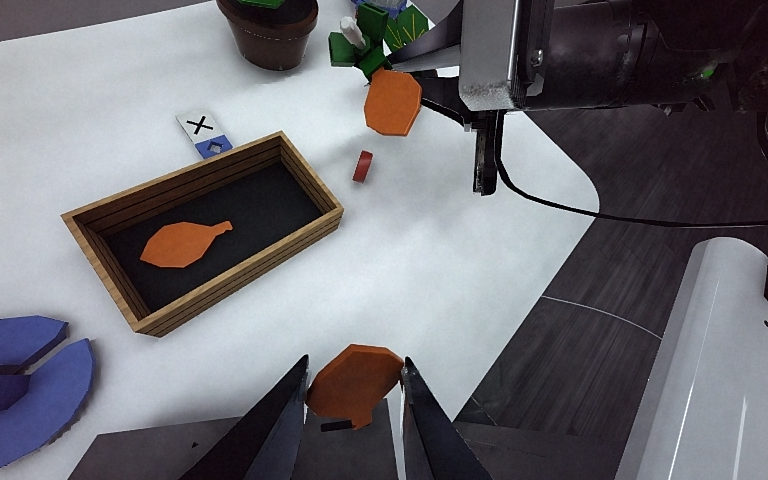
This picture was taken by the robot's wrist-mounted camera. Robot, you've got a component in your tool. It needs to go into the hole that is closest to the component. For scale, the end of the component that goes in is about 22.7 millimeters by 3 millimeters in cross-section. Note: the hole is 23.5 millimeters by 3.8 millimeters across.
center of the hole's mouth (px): [345, 424]
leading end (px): [361, 423]
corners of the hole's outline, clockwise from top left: [320, 424], [369, 417], [370, 425], [320, 432]
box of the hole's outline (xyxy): [320, 417, 370, 432]
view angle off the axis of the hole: 29.2°
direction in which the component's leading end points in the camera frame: [0.00, 0.77, 0.64]
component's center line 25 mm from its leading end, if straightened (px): [358, 384]
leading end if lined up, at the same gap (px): [342, 398]
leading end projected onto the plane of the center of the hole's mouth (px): [363, 449]
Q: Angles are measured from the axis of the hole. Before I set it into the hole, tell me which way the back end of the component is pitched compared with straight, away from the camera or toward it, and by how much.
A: Toward the camera by 10.1°
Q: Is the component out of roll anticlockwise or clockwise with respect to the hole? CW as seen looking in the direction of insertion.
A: anticlockwise
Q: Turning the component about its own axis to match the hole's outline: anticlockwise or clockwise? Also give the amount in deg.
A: clockwise, 14.8°
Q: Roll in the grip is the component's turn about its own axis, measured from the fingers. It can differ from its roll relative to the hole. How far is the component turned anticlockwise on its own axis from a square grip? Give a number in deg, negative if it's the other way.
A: 22.0
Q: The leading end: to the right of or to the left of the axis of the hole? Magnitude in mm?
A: right, 7 mm
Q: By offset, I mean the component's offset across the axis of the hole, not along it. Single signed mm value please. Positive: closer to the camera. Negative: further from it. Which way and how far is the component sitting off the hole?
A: 12
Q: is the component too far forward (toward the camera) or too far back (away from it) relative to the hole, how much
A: too far forward, 12 mm
